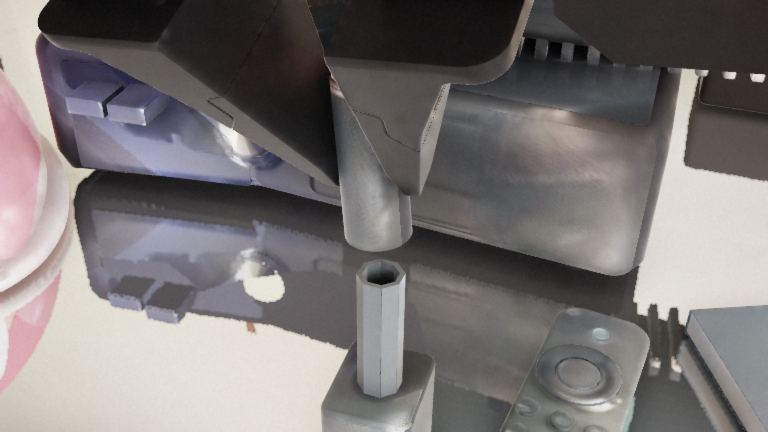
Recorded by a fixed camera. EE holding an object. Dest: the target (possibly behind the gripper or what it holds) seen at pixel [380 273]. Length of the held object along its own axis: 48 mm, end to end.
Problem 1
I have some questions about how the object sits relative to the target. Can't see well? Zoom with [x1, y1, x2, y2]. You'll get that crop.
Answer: [230, 110, 480, 360]
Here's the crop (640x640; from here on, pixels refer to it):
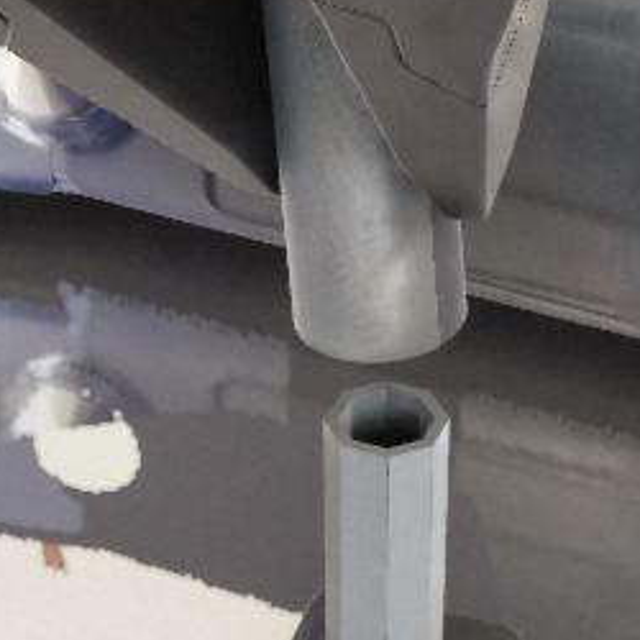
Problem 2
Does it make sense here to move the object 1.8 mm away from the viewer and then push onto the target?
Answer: No. Swing the object's tail end 5° to the right, pivoting on its leading end. Then make that move, and push it straight on.
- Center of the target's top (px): [386, 418]
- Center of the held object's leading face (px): [380, 313]
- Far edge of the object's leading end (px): [381, 268]
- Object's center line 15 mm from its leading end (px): [369, 181]
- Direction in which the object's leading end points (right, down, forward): [0.07, 0.85, 0.53]
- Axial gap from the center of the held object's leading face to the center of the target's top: 14.3 mm
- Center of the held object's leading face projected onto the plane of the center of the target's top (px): [379, 428]
